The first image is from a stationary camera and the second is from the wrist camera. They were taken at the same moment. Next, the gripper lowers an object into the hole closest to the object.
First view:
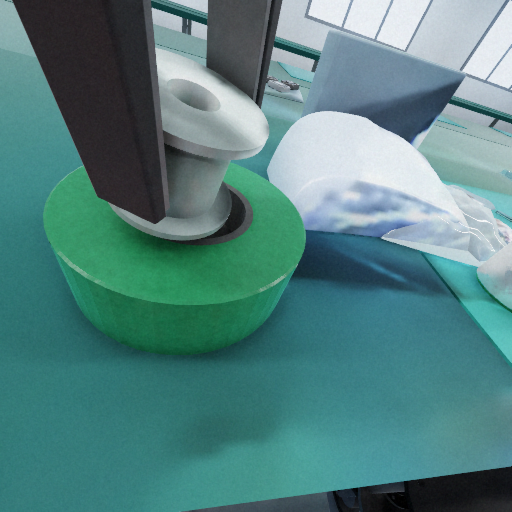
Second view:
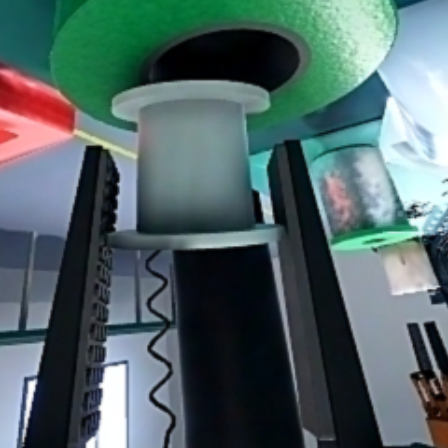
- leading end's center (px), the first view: (173, 192)
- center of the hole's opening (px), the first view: (194, 203)
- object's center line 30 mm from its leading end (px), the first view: (188, 124)
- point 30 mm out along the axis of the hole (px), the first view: (199, 140)
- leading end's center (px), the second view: (190, 101)
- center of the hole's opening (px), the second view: (225, 73)
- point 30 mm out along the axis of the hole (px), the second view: (239, 160)
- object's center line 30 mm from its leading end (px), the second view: (194, 203)
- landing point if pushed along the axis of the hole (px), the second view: (187, 72)
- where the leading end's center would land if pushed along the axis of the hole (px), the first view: (172, 212)

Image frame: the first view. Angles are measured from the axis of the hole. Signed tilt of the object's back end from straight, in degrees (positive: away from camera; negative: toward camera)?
-10°

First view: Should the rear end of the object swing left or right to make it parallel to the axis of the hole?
left

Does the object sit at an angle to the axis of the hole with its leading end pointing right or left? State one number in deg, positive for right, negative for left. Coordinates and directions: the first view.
-9

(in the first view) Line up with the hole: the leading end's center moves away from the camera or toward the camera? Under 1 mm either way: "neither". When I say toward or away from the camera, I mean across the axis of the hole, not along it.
away

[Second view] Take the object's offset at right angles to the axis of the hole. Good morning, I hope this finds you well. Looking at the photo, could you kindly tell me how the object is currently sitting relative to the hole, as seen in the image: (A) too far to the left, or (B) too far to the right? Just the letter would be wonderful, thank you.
A

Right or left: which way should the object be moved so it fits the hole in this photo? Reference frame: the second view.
right

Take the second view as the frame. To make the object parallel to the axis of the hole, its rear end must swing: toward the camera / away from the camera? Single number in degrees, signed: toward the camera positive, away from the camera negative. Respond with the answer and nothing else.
13

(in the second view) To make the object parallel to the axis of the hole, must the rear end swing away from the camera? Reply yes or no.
no

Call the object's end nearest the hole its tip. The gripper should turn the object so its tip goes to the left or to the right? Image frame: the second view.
So the tip goes to the left.
